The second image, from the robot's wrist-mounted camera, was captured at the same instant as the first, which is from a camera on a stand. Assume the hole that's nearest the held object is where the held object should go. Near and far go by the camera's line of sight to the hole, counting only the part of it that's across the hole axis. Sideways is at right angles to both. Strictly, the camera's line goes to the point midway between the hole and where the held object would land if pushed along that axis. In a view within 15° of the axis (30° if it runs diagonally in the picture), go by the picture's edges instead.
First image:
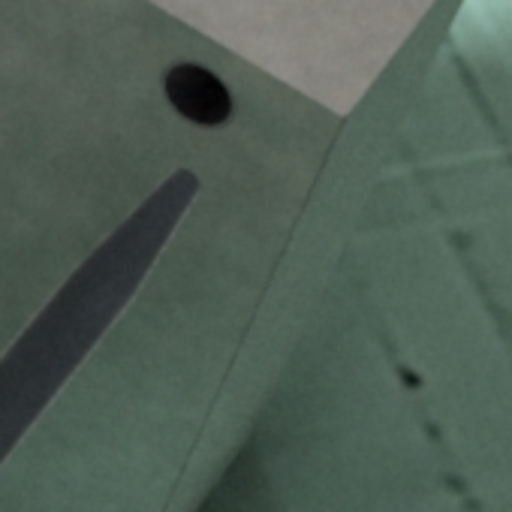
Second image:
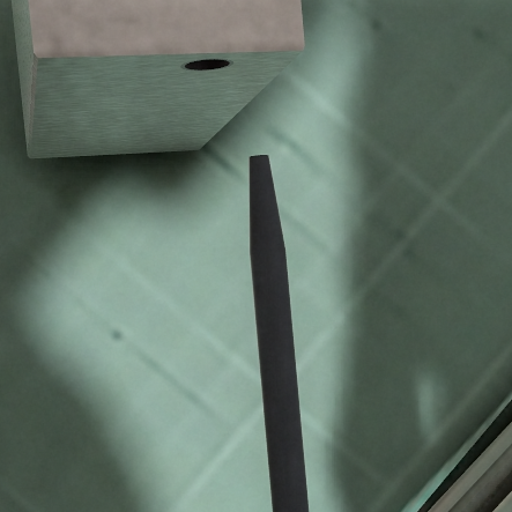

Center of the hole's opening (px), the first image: (198, 94)
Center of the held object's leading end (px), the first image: (185, 181)
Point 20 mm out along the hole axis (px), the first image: (67, 248)
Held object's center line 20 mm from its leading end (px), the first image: (44, 356)
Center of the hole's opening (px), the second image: (207, 64)
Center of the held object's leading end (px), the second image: (258, 156)
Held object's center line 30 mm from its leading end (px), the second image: (280, 391)
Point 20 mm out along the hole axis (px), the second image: (221, 220)
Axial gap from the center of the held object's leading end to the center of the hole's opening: 12.6 mm
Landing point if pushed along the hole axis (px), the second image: (249, 55)
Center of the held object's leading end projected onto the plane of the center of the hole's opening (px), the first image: (264, 86)
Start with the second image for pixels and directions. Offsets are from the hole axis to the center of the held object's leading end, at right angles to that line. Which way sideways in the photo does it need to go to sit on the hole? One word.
left
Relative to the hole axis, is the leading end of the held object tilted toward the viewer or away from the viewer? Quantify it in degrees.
Toward, 0.4 degrees
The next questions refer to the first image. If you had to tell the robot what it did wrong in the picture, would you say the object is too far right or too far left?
I'd say it's too far right.
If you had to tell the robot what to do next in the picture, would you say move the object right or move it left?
I'd say move it left.
